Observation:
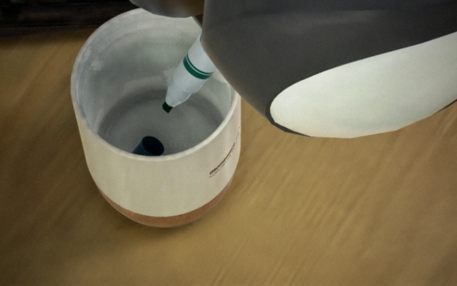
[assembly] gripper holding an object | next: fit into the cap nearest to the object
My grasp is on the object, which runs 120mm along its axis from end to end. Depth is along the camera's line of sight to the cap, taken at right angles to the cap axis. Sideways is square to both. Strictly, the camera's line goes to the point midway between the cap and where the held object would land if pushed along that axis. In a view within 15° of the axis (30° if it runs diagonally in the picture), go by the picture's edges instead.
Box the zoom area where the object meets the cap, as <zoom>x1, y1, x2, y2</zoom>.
<zoom>100, 70, 200, 170</zoom>
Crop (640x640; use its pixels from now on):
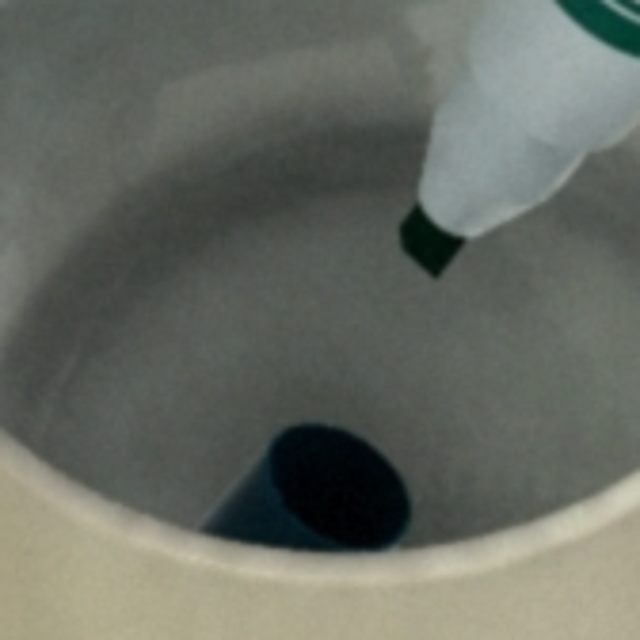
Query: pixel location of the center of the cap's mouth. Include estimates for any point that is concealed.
(338, 486)
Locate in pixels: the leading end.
(419, 266)
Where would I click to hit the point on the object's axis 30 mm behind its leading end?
(591, 39)
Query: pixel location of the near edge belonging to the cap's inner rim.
(308, 529)
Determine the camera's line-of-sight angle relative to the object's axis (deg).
51 degrees
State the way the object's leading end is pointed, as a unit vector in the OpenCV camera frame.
[-0.49, 0.61, 0.63]
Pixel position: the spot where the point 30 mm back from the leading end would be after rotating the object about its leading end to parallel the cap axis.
(582, 42)
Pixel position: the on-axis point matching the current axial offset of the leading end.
(452, 331)
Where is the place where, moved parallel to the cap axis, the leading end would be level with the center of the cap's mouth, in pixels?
(307, 421)
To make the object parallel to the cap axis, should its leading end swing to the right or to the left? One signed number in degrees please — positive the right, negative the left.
1
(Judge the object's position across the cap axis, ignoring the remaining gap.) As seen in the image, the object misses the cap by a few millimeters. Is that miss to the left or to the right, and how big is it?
To the left, 5 mm
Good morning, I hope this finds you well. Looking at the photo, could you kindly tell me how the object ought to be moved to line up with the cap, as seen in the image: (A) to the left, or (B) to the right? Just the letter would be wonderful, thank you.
B
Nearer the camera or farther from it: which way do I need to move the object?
Nearer the camera.
